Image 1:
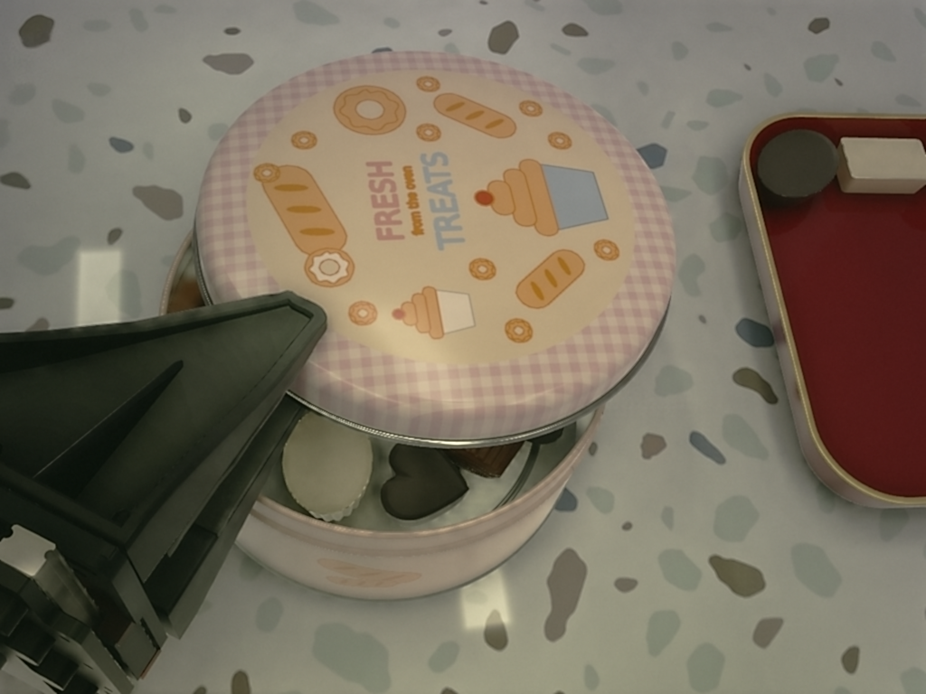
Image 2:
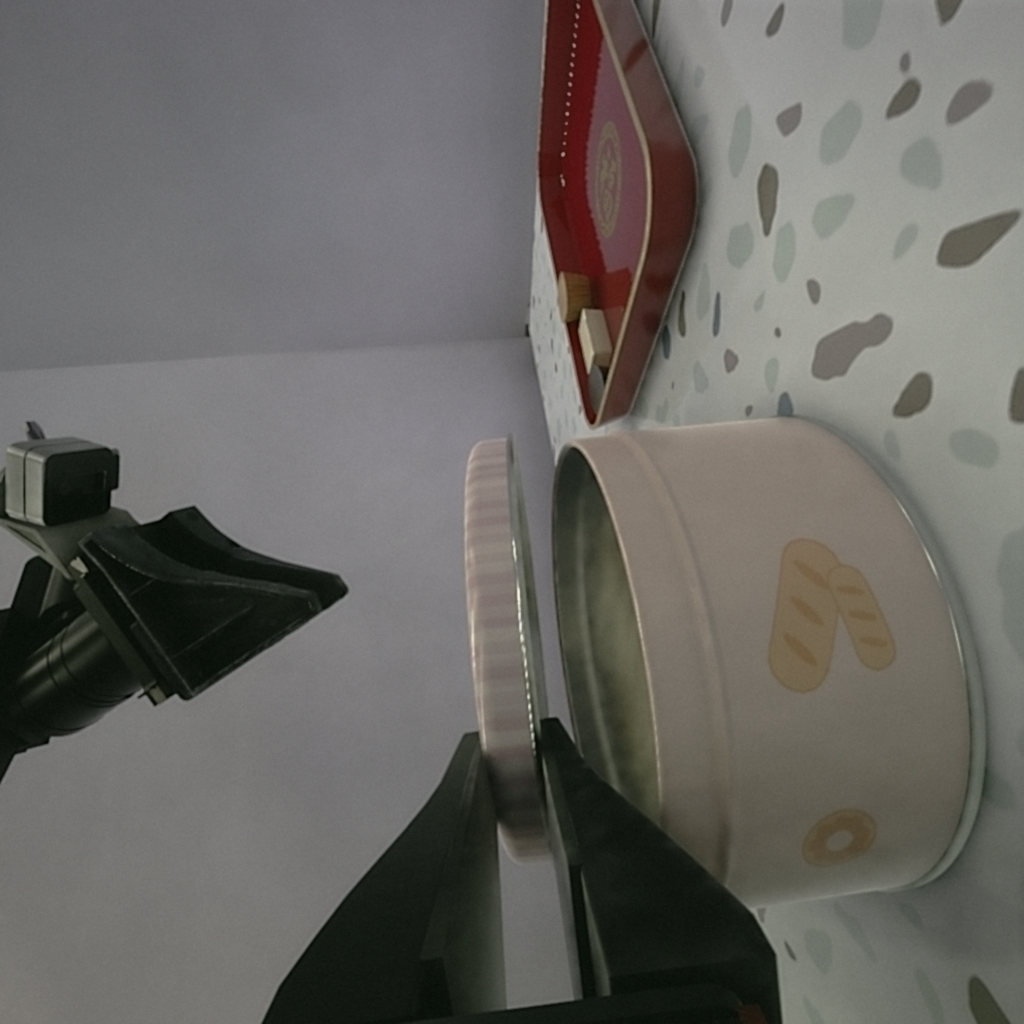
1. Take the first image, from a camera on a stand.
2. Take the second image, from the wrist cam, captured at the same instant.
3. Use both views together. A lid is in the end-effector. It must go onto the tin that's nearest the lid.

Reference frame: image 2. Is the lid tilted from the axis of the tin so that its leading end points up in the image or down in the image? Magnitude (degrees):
Down, 1°
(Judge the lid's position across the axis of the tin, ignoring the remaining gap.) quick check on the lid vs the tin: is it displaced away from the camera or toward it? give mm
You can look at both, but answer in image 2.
away from the camera, 20.9 mm
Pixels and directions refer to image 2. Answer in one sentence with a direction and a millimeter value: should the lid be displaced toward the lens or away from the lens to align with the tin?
It should be displaced 20.9 mm toward the lens.
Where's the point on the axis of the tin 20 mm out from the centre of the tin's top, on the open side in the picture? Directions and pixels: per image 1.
(396, 279)
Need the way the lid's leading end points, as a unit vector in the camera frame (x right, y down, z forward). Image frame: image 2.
[0.99, -0.11, -0.05]
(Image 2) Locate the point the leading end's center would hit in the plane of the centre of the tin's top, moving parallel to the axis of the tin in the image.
(573, 629)
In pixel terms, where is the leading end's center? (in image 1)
(438, 238)
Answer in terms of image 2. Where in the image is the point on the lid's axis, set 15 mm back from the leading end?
(494, 637)
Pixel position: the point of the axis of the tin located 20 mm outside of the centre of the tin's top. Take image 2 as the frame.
(522, 665)
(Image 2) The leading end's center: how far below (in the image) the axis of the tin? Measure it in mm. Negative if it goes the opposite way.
-9.4
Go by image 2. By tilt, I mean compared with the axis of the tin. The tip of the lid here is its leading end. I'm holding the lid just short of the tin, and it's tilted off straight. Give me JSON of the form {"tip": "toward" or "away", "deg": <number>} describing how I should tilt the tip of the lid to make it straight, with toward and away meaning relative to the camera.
{"tip": "away", "deg": 7}
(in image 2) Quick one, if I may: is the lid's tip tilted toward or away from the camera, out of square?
Toward
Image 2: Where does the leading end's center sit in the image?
(537, 633)
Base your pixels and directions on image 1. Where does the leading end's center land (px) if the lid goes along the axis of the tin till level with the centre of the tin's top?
(435, 261)
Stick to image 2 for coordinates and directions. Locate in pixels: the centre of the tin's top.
(587, 657)
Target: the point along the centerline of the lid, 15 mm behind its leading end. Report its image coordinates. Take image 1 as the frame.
(445, 203)
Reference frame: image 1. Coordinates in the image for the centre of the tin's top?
(393, 315)
